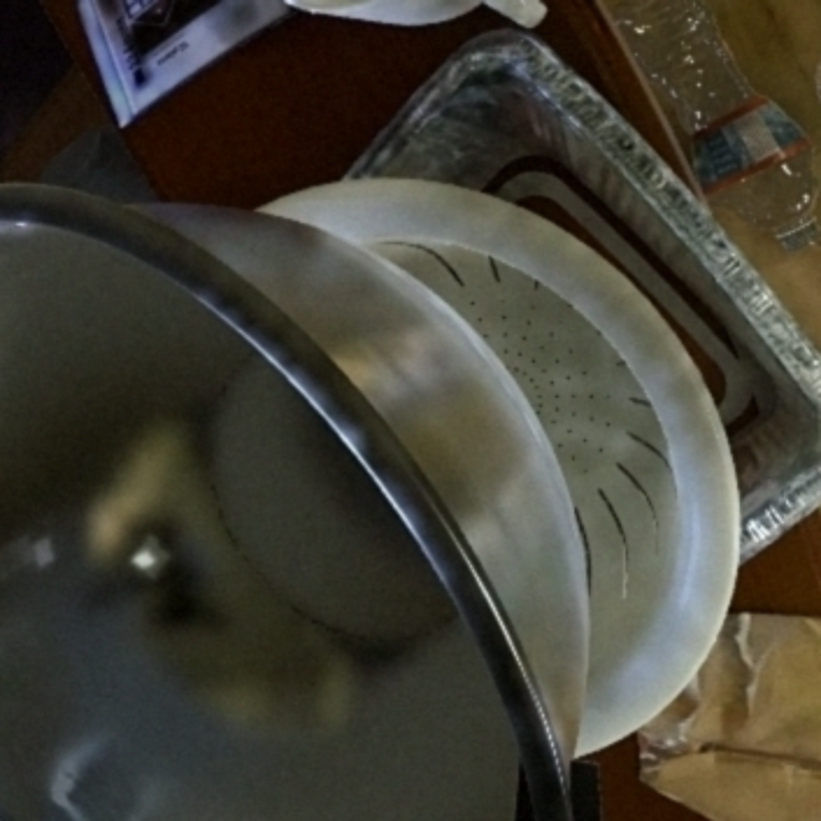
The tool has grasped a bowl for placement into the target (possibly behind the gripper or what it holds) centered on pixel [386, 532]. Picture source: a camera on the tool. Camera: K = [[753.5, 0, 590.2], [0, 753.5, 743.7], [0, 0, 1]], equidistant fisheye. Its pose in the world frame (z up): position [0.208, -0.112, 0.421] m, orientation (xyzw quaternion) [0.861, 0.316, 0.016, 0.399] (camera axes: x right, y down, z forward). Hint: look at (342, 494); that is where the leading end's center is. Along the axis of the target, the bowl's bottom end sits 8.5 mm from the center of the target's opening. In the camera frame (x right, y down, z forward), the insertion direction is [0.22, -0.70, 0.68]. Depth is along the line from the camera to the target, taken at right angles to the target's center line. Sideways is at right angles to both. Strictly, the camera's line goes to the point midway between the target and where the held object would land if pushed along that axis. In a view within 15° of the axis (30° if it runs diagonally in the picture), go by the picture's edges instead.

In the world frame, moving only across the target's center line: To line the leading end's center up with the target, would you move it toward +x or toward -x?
+x

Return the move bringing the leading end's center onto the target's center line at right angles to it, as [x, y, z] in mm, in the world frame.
[20.5, -10.7, 0.0]

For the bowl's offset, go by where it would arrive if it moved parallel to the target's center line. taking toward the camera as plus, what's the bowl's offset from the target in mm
+6.2 mm

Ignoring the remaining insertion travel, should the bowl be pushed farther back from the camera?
Yes.

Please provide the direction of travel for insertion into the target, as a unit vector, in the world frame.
[0.00, 0.00, -1.00]

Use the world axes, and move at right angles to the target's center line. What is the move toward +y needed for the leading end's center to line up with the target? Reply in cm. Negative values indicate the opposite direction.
-1.07
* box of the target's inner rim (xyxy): [138, 206, 712, 759]
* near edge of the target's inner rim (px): (623, 319)
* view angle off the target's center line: 40 deg
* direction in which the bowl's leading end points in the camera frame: [0.26, -0.65, 0.72]
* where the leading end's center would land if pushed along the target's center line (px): (353, 484)
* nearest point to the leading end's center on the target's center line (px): (376, 543)
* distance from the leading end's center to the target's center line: 2.32 cm
